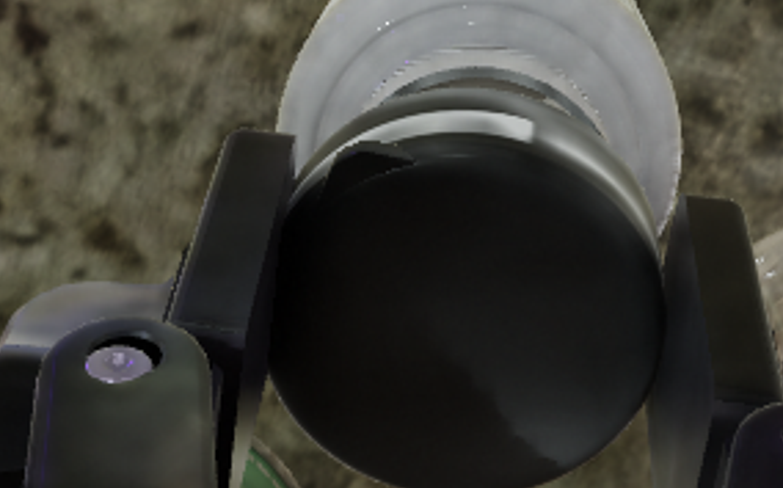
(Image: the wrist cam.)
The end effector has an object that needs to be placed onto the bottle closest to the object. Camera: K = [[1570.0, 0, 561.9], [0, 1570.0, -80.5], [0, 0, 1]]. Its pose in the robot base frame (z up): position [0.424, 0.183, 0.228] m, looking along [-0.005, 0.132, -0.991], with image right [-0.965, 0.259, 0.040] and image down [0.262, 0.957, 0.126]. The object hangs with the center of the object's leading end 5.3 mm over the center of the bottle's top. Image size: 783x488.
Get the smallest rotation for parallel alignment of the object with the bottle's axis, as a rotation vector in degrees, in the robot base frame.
[11, -5, 0]
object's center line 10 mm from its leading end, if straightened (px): (466, 292)
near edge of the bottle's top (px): (484, 65)
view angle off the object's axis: 32 degrees
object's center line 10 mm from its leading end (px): (463, 312)

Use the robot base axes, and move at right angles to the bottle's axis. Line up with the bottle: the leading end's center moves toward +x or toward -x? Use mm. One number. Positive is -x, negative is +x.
+2

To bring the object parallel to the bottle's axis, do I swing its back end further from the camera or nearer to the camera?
nearer
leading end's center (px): (468, 258)

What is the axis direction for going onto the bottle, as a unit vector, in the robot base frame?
[0.00, 0.00, -1.00]

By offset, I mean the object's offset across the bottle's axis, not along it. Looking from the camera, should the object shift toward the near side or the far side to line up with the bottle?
Near side
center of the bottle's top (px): (476, 210)
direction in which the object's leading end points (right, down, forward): [0.00, -0.33, 0.94]
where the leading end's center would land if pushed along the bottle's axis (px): (469, 241)

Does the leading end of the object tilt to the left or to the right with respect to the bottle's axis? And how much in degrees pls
2 degrees right
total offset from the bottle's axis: 4 mm
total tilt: 12 degrees
